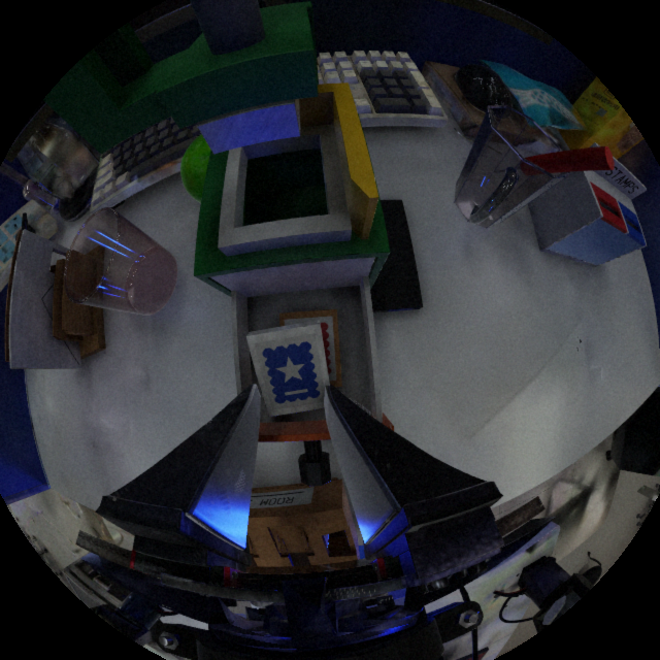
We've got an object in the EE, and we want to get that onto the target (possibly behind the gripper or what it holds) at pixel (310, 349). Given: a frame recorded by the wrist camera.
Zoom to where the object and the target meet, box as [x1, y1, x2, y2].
[210, 240, 420, 450]
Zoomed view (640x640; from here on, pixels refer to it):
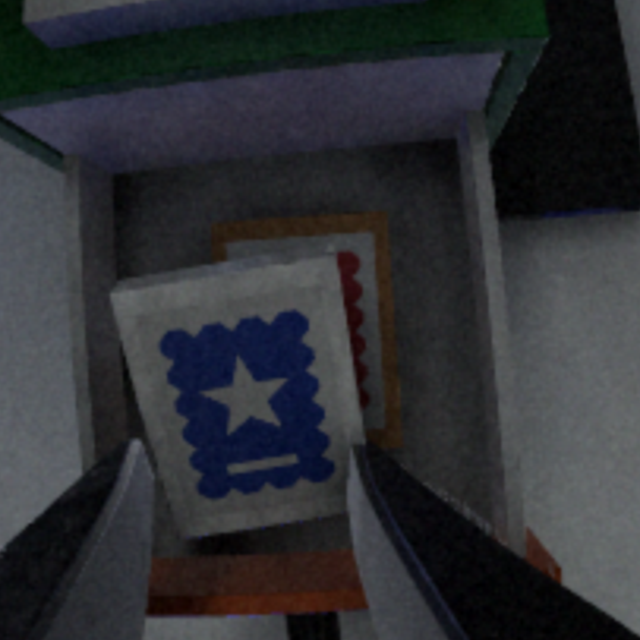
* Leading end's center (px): (250, 392)
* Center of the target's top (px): (305, 334)
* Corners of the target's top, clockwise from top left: (212, 221), (390, 210), (403, 450), (222, 457)
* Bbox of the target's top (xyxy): [212, 210, 403, 457]
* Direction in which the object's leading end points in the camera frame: [-0.13, -0.30, 0.95]
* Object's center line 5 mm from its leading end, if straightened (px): (244, 394)
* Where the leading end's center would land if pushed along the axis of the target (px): (268, 386)
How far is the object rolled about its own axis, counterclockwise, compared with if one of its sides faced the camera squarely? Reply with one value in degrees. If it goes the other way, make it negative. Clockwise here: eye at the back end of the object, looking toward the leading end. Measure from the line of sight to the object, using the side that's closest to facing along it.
12.1
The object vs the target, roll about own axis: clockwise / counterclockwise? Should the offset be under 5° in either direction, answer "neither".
Counterclockwise
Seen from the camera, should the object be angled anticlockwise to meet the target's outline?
No
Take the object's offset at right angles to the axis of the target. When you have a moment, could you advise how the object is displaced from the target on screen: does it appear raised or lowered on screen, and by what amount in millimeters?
Lowered, 9.1 mm
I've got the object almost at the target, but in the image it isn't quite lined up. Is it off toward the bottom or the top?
bottom
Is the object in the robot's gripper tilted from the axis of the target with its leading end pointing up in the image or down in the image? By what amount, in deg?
22.8° up
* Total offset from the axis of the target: 11.2 mm
